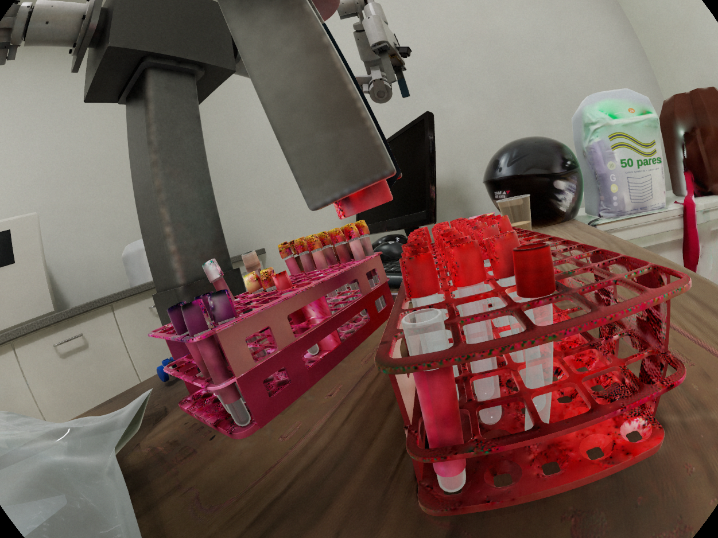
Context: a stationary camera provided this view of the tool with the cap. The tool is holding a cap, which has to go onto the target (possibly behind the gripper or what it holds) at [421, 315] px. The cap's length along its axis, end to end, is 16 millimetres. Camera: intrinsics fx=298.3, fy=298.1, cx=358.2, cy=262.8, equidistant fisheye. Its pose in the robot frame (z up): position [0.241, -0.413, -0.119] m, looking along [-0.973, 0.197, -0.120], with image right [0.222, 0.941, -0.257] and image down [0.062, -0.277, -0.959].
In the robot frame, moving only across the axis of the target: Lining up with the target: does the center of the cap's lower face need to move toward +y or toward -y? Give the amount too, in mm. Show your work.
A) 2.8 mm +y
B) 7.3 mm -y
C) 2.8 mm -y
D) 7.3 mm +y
Move to the right ≈ 7.1 mm, along [0.31, 0.95, 0.00]
Move away from the viewer ≈ 1.9 mm, along [-0.95, 0.31, 0.00]
y: 7.1 × 0.95 + 1.9 × 0.31 = 7.3 mm
Answer: D
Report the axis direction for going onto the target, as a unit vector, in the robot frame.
[0.00, 0.00, -1.00]
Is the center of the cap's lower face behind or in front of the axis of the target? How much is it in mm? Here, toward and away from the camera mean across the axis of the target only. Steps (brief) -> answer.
Bottom at x=366, y=209, target at x=421, y=315
Gap along the axis ≈ 30.9 mm
Pushed straight on, it lands at x=396, y=324
Its miss has a component of 2.4 px toward the viewer
Scale that way ≈ 1.26 px/mm
Offset = 2.4 / 1.26 = 1.9 mm
Answer: 1.9 mm in front
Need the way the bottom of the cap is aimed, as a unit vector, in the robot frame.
[-0.03, 0.12, -0.99]
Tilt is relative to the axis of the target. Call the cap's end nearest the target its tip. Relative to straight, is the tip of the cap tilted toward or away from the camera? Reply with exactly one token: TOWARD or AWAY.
AWAY
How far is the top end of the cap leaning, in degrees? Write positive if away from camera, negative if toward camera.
-4°
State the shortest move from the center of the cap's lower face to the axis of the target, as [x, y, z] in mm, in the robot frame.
[0.4, 7.4, 0.0]
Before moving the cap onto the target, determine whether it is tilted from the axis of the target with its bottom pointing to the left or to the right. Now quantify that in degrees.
6 deg right
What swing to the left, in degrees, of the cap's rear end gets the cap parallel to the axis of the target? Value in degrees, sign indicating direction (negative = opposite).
-6
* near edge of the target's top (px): x=424, y=322
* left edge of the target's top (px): x=400, y=320
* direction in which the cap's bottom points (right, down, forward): [0.36, 0.92, 0.18]
